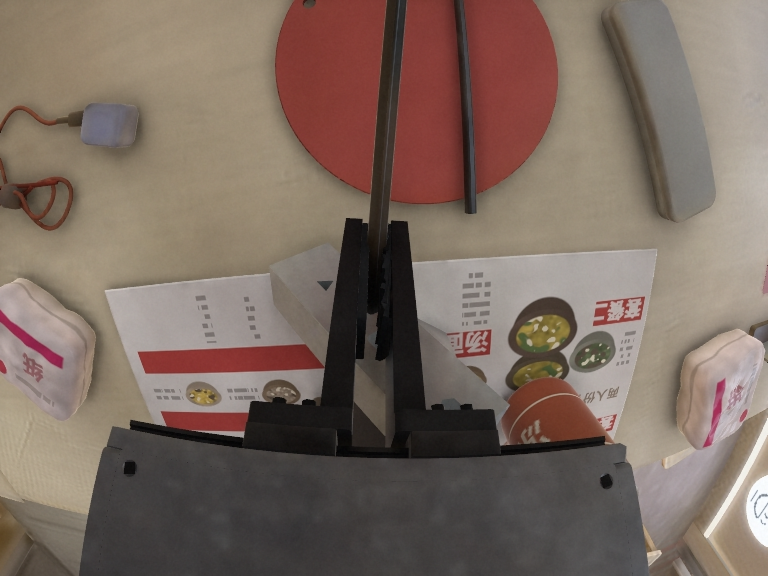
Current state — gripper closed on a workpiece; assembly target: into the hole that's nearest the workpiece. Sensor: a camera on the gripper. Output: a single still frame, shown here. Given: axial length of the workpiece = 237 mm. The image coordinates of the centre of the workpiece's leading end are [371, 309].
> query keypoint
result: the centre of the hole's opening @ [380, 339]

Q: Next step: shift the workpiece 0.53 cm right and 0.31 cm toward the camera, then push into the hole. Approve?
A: No. Tilt the workpiece's rear end 7 degrees toward the camera, pivoting on its leading end. Then make that move, and slide it straight in.
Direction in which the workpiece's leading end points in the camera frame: [-0.08, 0.82, 0.56]
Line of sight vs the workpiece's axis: 52 degrees
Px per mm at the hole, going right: 2.3
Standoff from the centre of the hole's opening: 1.48 cm
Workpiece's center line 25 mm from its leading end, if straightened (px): [376, 261]
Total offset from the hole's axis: 0.61 cm
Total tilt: 8 degrees
